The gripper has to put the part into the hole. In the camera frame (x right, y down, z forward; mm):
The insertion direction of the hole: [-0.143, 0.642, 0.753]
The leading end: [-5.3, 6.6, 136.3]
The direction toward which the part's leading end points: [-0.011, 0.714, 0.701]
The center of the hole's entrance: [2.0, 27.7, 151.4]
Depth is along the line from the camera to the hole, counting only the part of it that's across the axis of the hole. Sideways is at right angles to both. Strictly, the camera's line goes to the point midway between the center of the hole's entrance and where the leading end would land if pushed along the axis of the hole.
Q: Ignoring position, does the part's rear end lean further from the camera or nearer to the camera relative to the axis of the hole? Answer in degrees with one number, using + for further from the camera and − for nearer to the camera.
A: +3.6

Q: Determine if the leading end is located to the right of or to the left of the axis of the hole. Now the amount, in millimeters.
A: 11.9 mm left

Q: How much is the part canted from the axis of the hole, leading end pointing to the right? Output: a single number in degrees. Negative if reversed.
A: +8.4

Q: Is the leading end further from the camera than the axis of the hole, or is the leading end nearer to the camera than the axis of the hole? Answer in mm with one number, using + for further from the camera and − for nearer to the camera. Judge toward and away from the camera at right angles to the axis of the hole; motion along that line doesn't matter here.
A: +4.1
